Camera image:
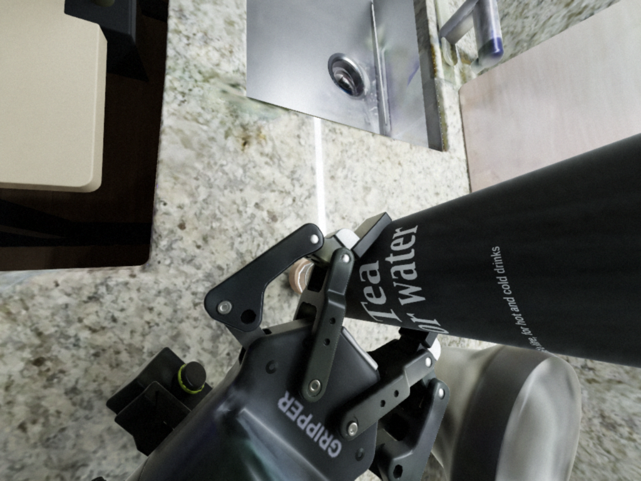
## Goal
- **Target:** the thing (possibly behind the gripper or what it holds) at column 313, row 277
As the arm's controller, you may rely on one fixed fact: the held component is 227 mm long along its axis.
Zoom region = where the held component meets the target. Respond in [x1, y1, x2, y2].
[240, 190, 420, 370]
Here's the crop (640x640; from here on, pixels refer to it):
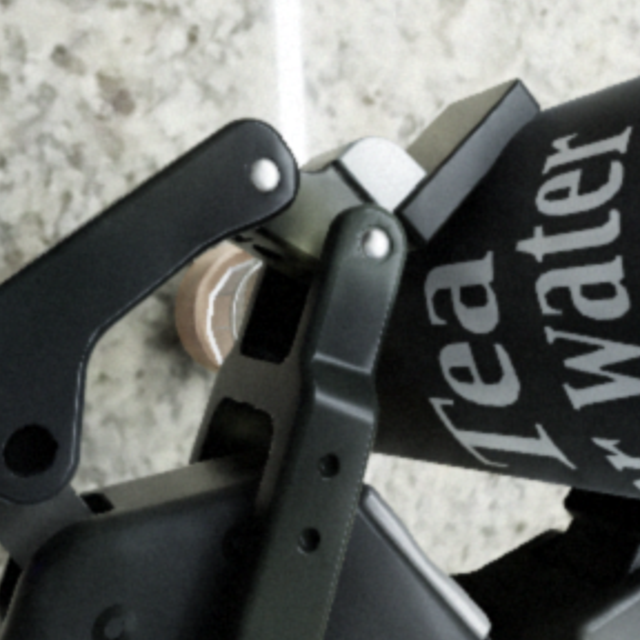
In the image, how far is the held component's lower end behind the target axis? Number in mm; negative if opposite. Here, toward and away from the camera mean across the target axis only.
-2
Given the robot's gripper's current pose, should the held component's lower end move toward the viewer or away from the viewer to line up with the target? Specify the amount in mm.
away, 2 mm
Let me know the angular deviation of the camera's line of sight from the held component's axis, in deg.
29°
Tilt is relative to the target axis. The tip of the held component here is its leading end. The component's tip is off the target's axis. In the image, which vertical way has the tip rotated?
Down
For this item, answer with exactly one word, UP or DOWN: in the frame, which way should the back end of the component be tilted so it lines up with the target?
DOWN
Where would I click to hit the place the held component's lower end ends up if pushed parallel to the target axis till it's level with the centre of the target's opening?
[253, 319]
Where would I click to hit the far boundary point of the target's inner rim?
[317, 317]
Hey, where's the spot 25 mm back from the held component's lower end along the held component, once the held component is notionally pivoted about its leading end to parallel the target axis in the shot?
[298, 325]
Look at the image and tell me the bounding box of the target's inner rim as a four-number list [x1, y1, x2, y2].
[201, 248, 316, 375]
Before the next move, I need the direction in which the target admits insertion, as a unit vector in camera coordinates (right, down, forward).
[-0.42, 0.12, 0.90]
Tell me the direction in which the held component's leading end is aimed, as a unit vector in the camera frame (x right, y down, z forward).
[-0.50, 0.20, 0.84]
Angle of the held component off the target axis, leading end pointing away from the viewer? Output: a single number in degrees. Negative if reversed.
-5
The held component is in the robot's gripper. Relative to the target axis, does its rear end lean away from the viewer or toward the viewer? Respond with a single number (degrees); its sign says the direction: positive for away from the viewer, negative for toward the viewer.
5
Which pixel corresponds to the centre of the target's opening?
[261, 311]
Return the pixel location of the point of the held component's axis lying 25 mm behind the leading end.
[305, 317]
